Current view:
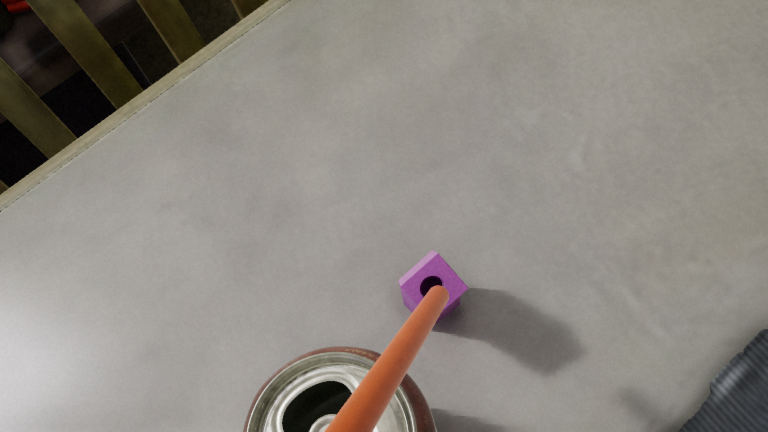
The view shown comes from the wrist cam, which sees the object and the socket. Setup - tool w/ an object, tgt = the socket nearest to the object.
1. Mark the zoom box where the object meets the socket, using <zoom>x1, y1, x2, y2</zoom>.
<zoom>380, 250, 480, 350</zoom>
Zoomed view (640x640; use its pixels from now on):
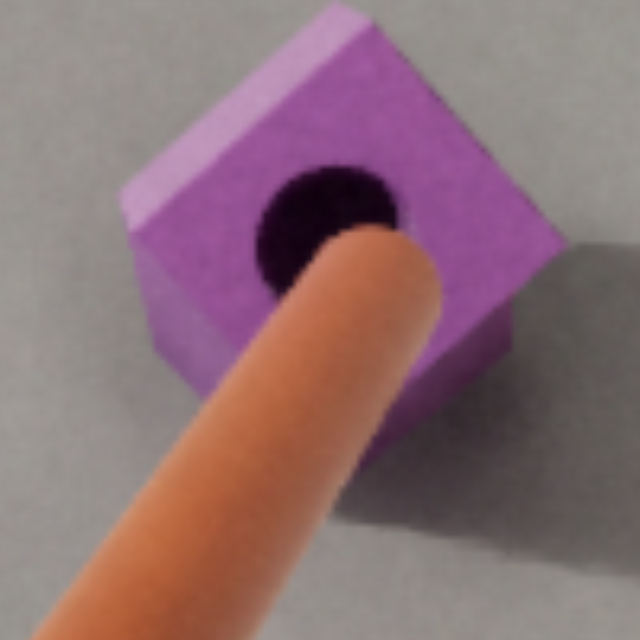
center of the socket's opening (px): (337, 247)
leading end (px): (375, 292)
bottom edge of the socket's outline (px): (337, 329)
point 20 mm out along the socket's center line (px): (362, 278)

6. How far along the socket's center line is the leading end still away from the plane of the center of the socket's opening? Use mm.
Unclear when looking along the axis: about 21 to 52 mm. A look from the side would settle it.
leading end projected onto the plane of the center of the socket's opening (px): (335, 243)

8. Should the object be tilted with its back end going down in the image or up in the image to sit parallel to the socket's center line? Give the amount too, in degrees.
up, 7°

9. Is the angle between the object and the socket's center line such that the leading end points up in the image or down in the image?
up
